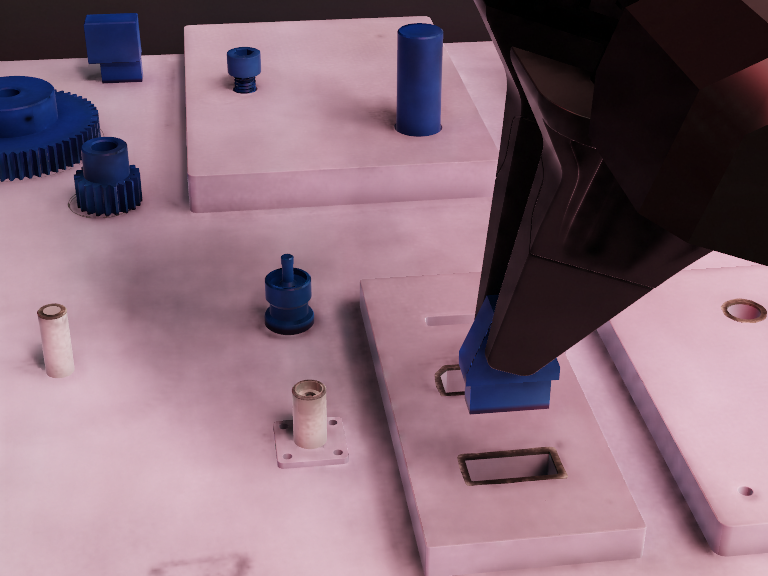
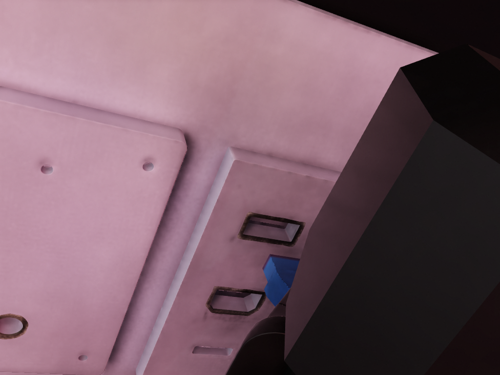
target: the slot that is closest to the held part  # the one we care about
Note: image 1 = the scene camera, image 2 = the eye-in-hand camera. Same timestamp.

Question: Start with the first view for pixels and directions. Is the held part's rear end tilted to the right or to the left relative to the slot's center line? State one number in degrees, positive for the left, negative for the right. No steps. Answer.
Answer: 0.2
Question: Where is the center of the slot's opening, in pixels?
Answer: [511, 466]
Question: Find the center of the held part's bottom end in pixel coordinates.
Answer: [506, 403]
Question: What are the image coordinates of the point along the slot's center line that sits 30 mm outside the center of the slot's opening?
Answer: [518, 359]
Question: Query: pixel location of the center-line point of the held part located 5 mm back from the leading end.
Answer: [507, 385]
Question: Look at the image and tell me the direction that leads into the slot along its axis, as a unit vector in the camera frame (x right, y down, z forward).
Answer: [0.00, 0.86, 0.51]
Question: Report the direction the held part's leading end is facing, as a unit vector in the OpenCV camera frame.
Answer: [0.00, 0.86, 0.50]
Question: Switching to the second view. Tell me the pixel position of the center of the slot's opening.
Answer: [272, 230]
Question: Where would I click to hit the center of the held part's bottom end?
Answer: [289, 264]
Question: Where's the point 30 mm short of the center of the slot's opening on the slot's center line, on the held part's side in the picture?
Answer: [298, 287]
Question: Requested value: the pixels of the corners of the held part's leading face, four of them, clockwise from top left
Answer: [269, 254], [316, 261], [308, 275], [262, 268]
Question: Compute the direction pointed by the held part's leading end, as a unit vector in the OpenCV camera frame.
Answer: [-0.25, -0.56, 0.79]
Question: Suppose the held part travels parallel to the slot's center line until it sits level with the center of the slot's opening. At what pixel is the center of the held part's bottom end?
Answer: [275, 233]
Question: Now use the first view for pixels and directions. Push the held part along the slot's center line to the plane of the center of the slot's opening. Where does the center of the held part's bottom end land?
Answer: [502, 464]
